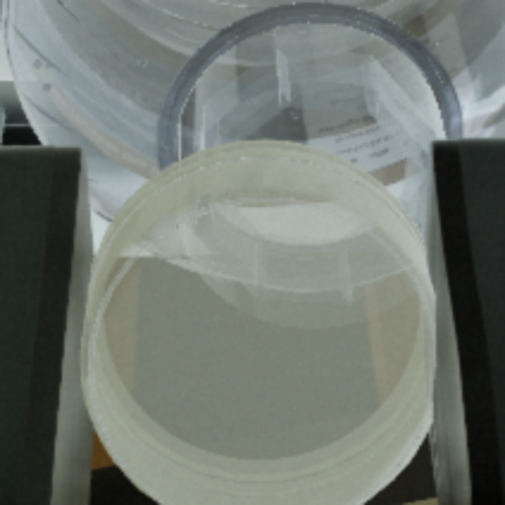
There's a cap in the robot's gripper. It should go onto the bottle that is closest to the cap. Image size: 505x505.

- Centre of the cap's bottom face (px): (262, 310)
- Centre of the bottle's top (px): (317, 201)
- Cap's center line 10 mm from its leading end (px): (264, 352)
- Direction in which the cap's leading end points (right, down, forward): [-0.08, -0.17, 0.98]
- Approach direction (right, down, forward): [-0.10, -0.40, 0.91]
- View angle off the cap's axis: 18°
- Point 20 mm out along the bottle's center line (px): (331, 322)
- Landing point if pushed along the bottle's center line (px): (255, 182)
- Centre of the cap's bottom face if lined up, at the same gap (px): (332, 331)
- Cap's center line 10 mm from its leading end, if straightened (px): (266, 381)

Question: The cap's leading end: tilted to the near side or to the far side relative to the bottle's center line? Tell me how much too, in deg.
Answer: Far side, 13°

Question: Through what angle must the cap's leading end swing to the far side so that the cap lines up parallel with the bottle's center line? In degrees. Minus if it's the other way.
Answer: -13

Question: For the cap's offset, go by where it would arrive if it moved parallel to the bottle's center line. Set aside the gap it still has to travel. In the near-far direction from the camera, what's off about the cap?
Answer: It's too near the camera.

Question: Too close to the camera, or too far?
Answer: Too close.
